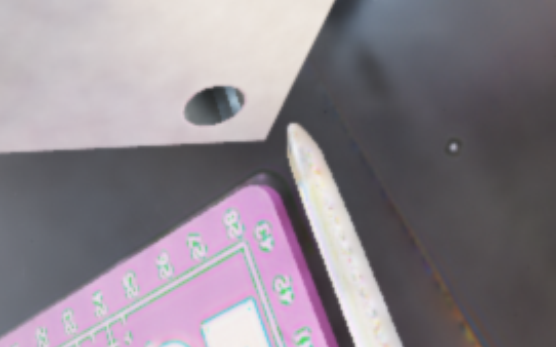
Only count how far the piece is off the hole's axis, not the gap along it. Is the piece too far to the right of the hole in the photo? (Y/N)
Y
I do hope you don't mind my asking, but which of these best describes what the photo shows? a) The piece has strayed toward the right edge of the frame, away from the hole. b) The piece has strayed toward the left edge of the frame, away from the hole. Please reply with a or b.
a
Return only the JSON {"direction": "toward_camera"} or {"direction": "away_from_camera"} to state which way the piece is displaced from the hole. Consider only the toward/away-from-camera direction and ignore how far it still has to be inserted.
{"direction": "toward_camera"}
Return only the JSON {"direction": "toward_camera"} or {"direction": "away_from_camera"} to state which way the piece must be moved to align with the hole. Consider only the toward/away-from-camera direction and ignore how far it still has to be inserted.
{"direction": "away_from_camera"}
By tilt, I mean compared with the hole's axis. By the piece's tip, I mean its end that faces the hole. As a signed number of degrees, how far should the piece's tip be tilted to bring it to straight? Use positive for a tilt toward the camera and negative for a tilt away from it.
-10°
